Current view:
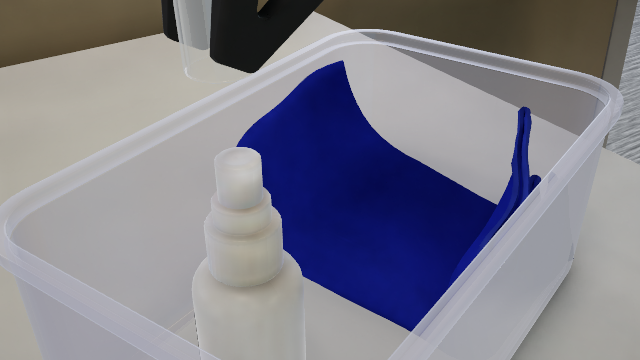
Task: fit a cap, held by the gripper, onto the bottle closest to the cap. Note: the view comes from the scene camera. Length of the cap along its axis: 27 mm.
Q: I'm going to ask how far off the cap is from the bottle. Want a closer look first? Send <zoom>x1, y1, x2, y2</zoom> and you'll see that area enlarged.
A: <zoom>160, 10, 330, 180</zoom>
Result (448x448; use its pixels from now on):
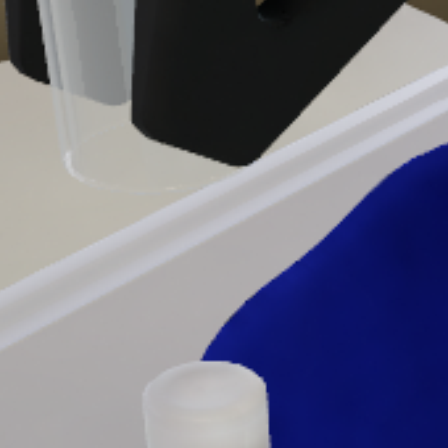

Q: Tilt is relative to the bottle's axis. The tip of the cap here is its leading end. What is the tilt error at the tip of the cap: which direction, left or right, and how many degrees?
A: Right, 2°

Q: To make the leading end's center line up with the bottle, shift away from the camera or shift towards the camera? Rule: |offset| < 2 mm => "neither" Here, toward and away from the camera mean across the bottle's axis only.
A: towards

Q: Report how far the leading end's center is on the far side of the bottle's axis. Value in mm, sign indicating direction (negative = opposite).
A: 8

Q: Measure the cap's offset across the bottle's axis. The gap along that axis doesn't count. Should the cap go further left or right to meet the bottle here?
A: right

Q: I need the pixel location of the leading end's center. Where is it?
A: (164, 154)

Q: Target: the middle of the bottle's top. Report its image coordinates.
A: (204, 387)

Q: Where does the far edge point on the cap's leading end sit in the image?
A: (161, 116)

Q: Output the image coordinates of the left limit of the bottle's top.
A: (141, 392)

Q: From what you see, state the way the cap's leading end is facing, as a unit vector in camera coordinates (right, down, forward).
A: [0.04, 0.85, 0.53]

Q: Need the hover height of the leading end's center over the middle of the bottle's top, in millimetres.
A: 24

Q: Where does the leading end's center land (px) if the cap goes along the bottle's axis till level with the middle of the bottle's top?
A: (182, 354)
